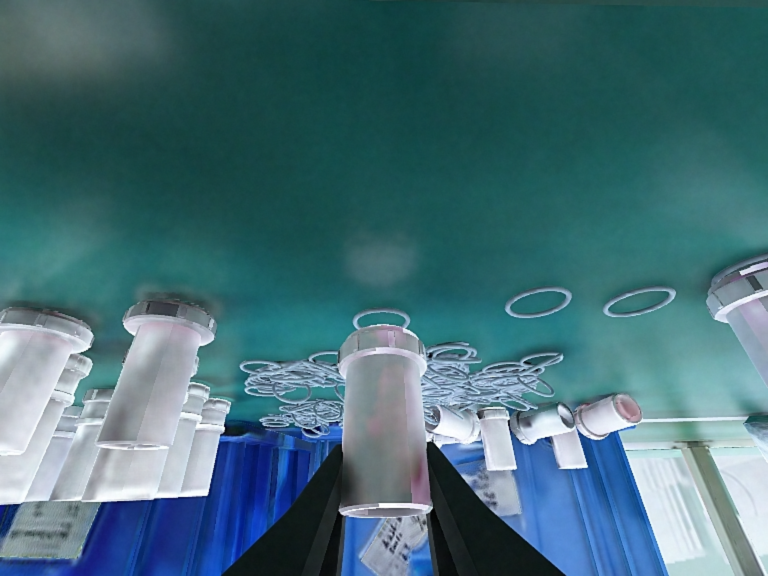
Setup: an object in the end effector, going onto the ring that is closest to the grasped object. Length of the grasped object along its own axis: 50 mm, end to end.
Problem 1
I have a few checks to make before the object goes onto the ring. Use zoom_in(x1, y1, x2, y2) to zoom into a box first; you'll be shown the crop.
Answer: zoom_in(130, 186, 520, 576)
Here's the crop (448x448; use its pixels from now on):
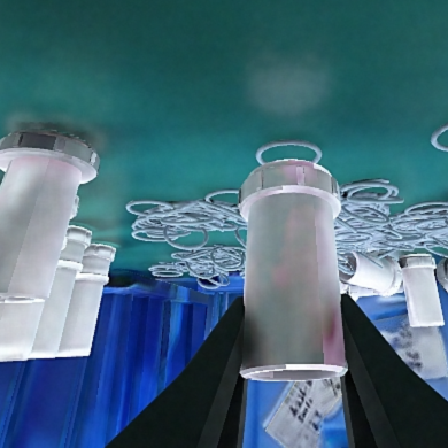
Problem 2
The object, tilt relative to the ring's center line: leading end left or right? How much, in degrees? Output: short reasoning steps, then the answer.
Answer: Leading end at (289, 181)
50 mm back along its center line: (293, 373)
If it were straight, that would be at (294, 374)
The difference has a component of 0.9 px left
At about 4.23 px/mm, that's 0.9 / 4.23 = 0.2 mm
Its tail end leans asin(0.2 / 50) = 0° that way
Final answer: 0 degrees
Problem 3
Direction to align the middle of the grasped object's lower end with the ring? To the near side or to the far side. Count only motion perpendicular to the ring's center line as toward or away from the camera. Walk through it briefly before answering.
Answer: Leading end at (289, 181), ring at (288, 157)
Gap along the axis ≈ 15.1 mm
Pushed straight on, it lands at (288, 138)
Its miss has a component of 19.5 px to the near side
Scale that way ≈ 1.26 px/mm
Offset = 19.5 / 1.26 = 15.5 mm
Final answer: far side
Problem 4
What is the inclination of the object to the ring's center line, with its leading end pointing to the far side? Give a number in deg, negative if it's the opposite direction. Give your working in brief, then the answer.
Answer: If it were straight, the object would be seen about 69° from end-on
It's seen about 60° from end-on
Its tail end leans 69 - 60 = 9° to the near side, so its leading end points to the far side
Final answer: 9
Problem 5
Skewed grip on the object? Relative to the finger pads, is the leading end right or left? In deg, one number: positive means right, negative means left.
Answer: 0
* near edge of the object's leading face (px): (289, 157)
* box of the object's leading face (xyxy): [246, 157, 332, 201]
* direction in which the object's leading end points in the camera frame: [-0.02, -0.77, 0.64]
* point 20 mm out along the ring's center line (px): (290, 211)
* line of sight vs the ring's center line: 65 degrees
